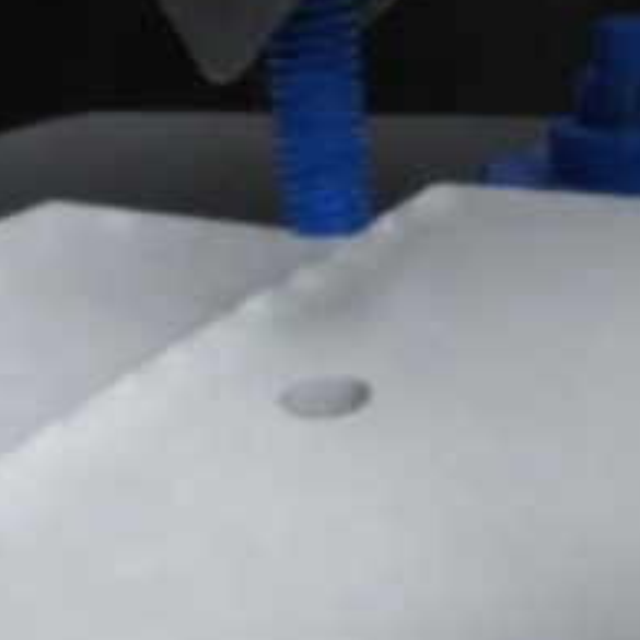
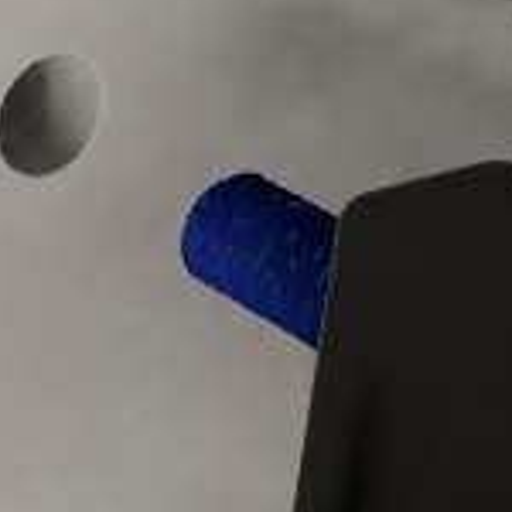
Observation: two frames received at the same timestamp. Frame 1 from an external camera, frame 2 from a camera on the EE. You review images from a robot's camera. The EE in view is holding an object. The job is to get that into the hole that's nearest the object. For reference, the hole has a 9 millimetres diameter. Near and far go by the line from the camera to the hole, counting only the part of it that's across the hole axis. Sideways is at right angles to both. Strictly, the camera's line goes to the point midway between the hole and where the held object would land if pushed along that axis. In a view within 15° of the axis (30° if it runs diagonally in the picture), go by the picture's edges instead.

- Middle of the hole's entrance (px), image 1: (323, 394)
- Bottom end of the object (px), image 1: (327, 223)
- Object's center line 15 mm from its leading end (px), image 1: (313, 52)
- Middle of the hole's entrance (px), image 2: (52, 115)
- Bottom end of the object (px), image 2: (225, 225)
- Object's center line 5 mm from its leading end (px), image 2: (276, 254)
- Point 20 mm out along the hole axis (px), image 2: (241, 221)
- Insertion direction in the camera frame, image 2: [-0.73, -0.37, 0.58]
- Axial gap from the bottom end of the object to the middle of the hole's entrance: 17.5 mm
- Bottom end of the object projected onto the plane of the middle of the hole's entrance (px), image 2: (62, 133)
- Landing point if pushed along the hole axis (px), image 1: (340, 388)
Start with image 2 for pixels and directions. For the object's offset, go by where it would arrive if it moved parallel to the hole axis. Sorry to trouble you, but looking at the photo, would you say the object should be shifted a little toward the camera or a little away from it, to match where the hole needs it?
toward
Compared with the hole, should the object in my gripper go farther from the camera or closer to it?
It should go closer to the camera.
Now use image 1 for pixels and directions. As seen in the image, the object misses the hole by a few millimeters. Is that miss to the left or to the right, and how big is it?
To the right, 1.7 mm
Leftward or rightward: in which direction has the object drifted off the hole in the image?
Rightward
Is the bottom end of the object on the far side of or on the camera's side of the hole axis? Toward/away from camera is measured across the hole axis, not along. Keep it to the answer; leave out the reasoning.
Far side
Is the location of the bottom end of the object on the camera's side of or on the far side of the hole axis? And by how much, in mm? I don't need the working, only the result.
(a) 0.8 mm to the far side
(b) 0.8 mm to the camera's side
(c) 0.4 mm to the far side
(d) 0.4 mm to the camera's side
a
